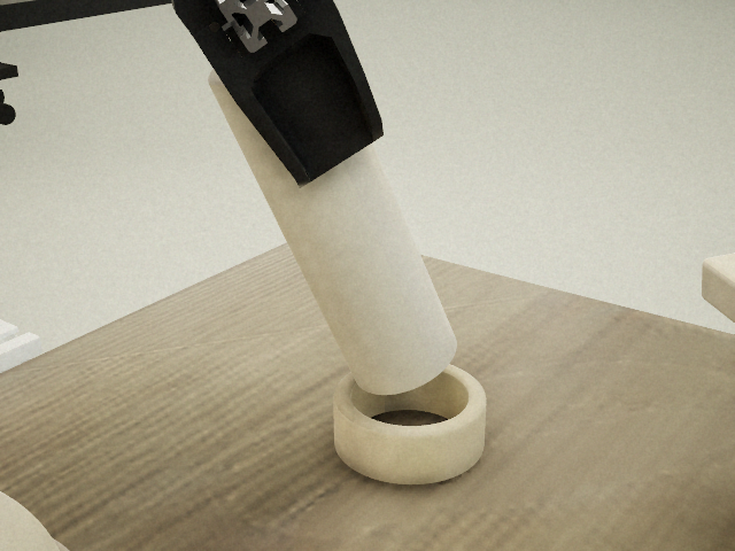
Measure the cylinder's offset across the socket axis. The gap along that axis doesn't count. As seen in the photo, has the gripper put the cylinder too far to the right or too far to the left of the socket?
It has put it too far to the left.
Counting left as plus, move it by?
-1.3 mm
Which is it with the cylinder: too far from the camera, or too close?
Too far from the camera, 3.0 mm.
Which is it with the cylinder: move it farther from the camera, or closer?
Move it closer to the camera, 3.0 mm.
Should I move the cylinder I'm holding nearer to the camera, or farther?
I should move it nearer.
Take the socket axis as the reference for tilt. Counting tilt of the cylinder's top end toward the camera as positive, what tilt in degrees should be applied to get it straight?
-7°
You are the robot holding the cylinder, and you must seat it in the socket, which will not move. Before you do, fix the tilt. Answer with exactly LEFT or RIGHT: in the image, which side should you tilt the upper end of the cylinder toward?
RIGHT
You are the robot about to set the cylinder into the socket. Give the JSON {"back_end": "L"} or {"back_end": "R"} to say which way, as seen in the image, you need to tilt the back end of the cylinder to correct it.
{"back_end": "R"}
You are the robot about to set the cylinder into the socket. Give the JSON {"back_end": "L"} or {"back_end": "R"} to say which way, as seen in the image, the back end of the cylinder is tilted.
{"back_end": "L"}
